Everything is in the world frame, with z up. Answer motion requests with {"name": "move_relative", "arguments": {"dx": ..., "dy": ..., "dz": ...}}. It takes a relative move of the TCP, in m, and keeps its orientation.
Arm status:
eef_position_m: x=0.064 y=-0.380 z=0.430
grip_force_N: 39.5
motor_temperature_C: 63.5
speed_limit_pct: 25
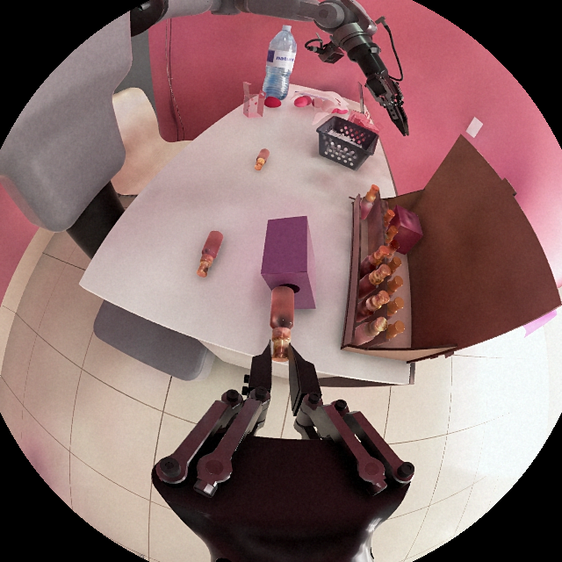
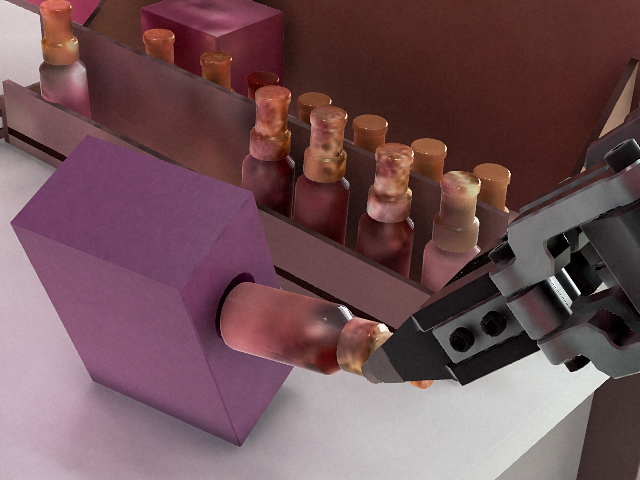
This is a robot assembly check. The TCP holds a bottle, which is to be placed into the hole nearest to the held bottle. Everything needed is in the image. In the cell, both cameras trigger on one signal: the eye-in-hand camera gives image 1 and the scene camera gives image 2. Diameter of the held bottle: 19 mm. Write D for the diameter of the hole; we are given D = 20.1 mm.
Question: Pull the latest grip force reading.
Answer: 39.5 N
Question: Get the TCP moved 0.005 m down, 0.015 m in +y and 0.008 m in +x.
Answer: {"name": "move_relative", "arguments": {"dx": 0.008, "dy": 0.015, "dz": -0.005}}
